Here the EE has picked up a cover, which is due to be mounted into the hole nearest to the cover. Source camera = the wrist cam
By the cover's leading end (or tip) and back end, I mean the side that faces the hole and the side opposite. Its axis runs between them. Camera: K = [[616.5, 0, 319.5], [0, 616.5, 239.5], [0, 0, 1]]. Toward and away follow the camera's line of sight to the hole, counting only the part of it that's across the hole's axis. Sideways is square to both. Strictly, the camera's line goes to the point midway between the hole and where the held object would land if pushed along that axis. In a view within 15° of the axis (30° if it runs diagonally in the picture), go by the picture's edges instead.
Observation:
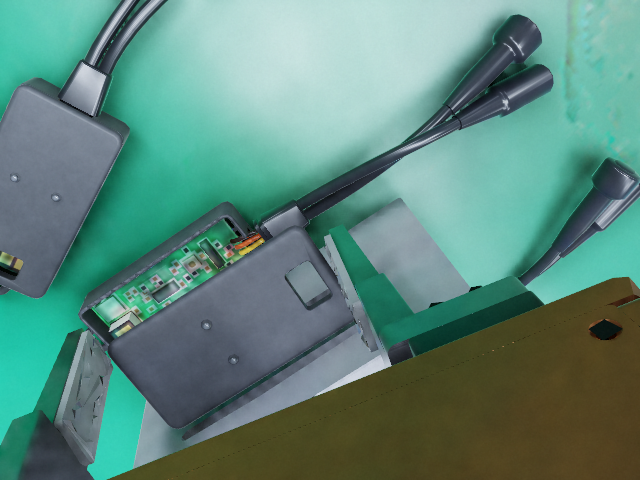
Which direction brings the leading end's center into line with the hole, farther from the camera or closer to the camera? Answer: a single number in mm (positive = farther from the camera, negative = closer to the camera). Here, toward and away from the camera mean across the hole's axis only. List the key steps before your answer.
Leading end at (267, 375), hole at (273, 381)
Gap along the axis ≈ 2.7 mm
Pushed straight in, it lands at (272, 381)
Its miss has a component of 0.9 px farther from the camera
Scale that way ≈ 1.7 px/mm
Offset = 0.9 / 1.7 = 0.5 mm
Answer: -0.5

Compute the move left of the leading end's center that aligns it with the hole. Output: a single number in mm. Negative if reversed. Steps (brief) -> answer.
Leading end at (267, 375), hole at (273, 381)
Gap along the axis ≈ 2.7 mm
Pushed straight in, it lands at (272, 381)
Its miss has a component of 0.1 px left
Scale that way ≈ 3.37 px/mm
Offset = 0.1 / 3.37 = 0.0 mm
Answer: 0.0

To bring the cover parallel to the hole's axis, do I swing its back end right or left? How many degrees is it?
3 deg left

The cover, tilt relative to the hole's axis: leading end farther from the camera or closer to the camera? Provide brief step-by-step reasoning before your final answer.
Leading end at (267, 375)
30 mm back along its center line: (209, 299)
If it were straight, that would be at (206, 305)
The difference has a component of 3.7 px farther from the camera
At about 1.29 px/mm, that's 3.7 / 1.29 = 2.9 mm
Its back end leans asin(2.9 / 30) = 6° that way, so its leading end points closer to the camera
Answer: closer
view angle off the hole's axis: 59 deg
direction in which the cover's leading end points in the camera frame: [0.53, 0.79, 0.30]
